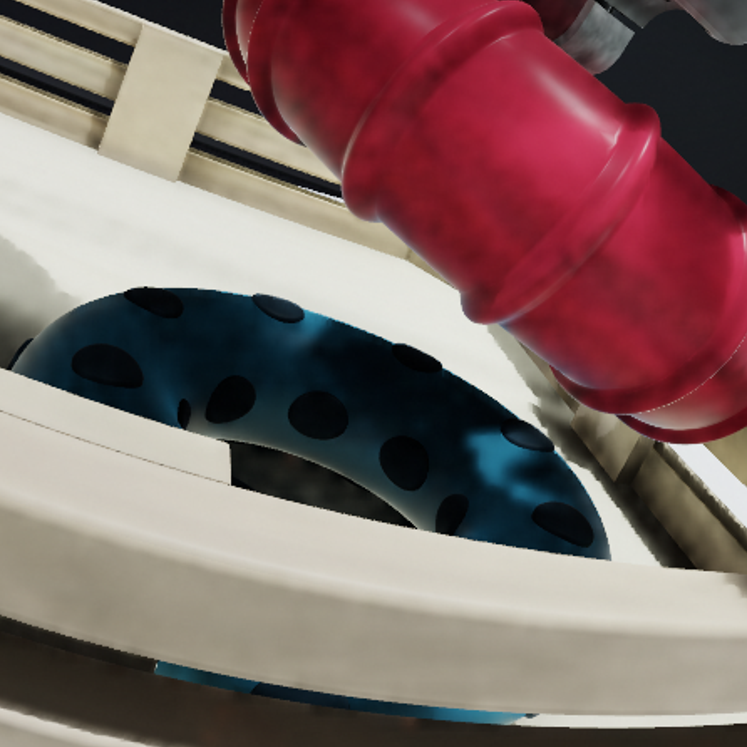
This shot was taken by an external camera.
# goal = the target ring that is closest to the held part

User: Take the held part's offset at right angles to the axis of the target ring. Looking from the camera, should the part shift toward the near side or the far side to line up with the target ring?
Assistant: Near side
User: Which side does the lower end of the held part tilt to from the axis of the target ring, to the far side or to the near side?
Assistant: near side
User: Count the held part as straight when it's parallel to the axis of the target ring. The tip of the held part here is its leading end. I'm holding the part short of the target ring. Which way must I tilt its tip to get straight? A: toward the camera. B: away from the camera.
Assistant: B
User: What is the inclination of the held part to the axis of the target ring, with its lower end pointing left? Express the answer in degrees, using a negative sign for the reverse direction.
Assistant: 18
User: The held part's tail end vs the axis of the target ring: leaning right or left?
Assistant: right
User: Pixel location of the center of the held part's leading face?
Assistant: (446, 249)
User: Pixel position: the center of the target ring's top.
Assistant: (348, 406)
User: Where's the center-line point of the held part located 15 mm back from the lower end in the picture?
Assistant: (515, 171)
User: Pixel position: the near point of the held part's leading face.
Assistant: (440, 307)
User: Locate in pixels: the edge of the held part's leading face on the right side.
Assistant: (651, 425)
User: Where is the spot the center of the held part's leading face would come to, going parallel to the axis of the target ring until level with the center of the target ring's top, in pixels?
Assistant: (375, 407)
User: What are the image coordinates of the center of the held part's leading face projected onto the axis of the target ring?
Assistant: (419, 244)
